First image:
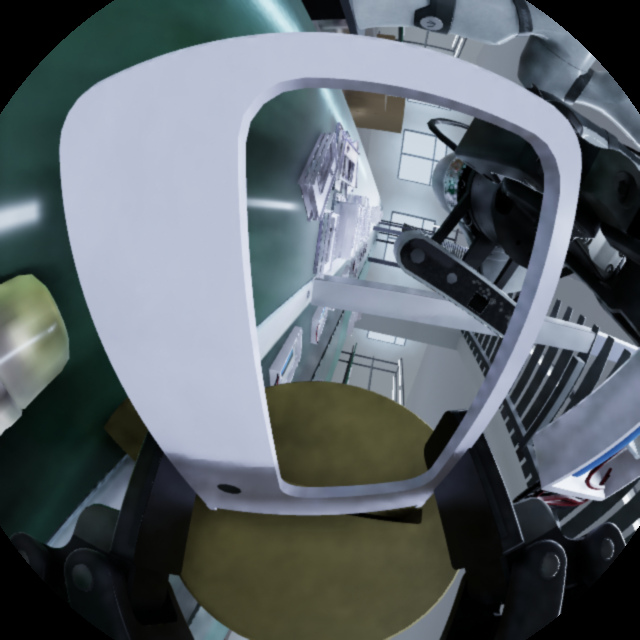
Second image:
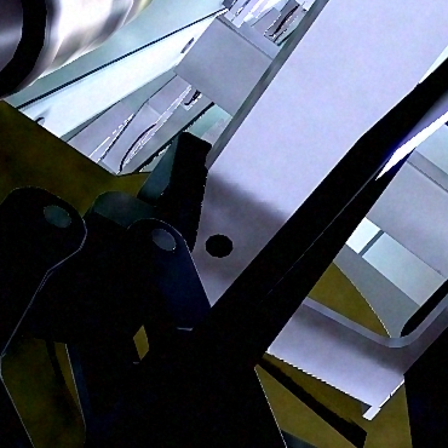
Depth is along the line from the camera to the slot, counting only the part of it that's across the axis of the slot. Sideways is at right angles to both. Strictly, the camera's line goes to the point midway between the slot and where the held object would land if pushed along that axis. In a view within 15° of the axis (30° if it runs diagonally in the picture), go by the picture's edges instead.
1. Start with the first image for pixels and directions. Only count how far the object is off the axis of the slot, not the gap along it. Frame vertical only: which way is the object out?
Toward the bottom
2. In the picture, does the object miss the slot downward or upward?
It misses downward in the picture.
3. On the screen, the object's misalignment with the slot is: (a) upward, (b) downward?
(b) downward
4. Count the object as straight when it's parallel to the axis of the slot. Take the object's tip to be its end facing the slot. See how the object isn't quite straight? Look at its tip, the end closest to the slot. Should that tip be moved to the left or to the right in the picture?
Left
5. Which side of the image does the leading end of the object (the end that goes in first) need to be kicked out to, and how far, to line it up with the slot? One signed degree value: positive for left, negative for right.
3°
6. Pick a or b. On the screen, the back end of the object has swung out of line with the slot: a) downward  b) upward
b
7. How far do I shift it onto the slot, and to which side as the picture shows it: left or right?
2 mm to the right
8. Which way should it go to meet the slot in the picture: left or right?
Right
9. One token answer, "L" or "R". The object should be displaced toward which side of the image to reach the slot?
R
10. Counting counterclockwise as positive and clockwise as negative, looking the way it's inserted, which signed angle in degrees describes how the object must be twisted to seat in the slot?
-16°
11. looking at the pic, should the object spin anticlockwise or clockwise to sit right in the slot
clockwise
